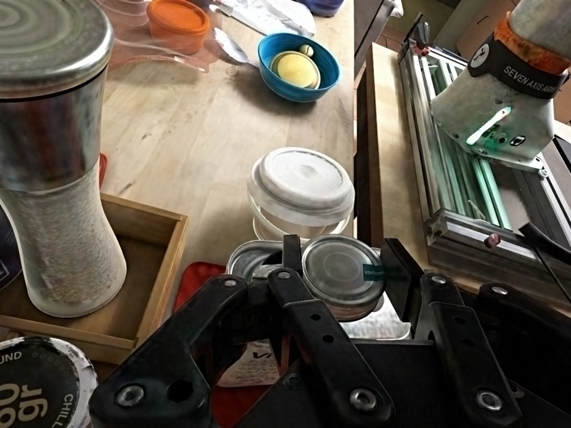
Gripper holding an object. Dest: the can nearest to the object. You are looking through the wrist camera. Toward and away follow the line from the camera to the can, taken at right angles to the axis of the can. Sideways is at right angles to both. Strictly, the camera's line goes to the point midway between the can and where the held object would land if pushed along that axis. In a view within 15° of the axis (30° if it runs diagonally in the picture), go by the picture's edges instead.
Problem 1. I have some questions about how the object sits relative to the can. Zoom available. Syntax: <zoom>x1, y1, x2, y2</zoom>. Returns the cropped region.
<zoom>200, 190, 420, 410</zoom>
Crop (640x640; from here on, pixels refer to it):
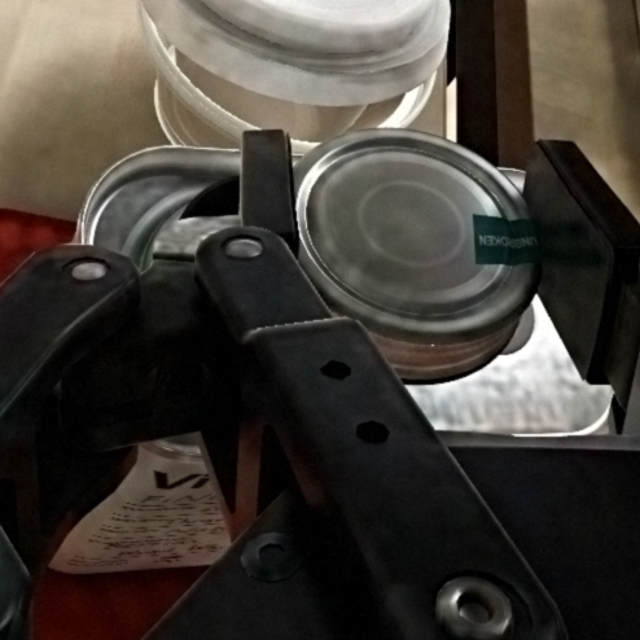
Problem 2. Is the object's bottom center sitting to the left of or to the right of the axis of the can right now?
Right
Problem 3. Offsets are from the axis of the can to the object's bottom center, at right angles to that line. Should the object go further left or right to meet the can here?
left
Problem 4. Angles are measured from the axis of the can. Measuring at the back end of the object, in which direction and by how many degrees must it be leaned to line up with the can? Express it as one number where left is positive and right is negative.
-16°
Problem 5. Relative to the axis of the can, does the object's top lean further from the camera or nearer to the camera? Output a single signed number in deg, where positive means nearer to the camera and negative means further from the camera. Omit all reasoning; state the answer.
0
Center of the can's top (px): (274, 267)
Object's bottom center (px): (395, 270)
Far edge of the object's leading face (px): (456, 198)
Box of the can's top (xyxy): [171, 174, 372, 372]
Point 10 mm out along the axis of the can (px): (293, 243)
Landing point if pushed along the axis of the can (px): (360, 304)
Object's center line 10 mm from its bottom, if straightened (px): (422, 244)
